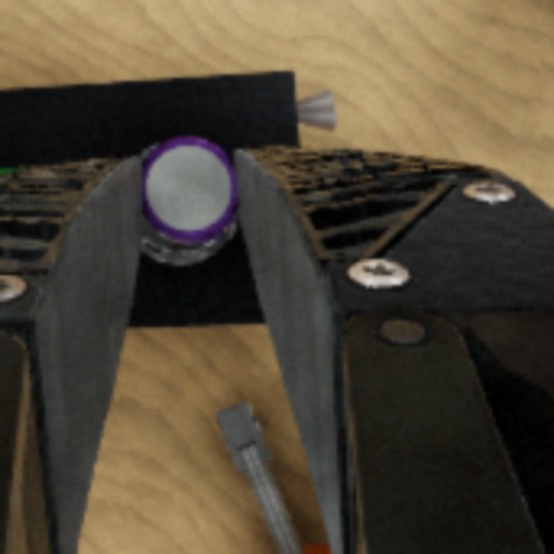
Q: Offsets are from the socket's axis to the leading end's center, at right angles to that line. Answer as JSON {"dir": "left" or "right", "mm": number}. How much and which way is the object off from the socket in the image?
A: {"dir": "right", "mm": 2}
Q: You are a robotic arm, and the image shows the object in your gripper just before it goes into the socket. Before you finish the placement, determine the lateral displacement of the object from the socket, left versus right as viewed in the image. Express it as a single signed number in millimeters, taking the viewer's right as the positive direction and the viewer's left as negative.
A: +2 mm
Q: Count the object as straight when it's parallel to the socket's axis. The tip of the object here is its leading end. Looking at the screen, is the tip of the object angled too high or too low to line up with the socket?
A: Too low
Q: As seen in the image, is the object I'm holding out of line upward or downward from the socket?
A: upward
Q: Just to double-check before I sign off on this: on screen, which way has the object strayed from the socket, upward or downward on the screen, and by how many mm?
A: Upward, 1 mm
